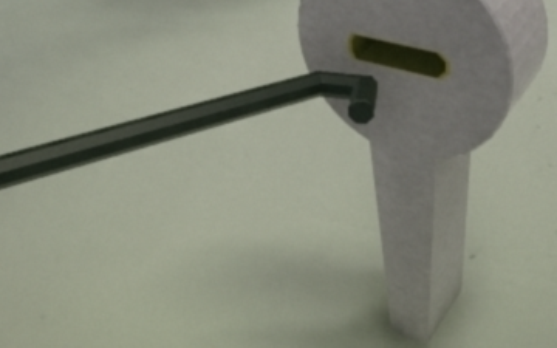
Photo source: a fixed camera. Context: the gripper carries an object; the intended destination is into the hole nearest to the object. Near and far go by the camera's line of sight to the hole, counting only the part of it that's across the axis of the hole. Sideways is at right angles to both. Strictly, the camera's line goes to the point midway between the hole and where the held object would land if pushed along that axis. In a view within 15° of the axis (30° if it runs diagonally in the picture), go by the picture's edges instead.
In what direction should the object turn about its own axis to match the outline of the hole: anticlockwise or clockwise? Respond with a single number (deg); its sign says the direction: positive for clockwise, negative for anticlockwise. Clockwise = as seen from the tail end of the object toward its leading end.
5
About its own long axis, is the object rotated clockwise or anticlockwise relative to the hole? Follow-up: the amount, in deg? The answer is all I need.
5° anticlockwise
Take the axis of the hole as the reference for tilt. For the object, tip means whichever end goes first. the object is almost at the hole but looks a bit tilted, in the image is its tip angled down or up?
its tip is angled down.
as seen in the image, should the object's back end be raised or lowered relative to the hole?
it should be lowered.
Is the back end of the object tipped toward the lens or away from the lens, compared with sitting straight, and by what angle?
Away from the lens, 2°
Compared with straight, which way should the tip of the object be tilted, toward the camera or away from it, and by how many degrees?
Away from the camera, 2°
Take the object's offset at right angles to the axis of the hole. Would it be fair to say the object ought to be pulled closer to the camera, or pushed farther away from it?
pushed
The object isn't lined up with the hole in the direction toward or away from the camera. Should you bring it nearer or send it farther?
Farther
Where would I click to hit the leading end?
(373, 85)
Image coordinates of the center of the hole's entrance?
(397, 56)
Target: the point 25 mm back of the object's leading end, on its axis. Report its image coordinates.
(273, 114)
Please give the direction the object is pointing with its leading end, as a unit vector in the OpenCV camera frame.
[0.74, -0.13, 0.66]
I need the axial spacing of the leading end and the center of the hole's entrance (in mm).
15.3
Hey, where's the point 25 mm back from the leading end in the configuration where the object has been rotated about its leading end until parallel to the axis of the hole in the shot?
(304, 153)
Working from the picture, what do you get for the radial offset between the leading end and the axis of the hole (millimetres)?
3.5
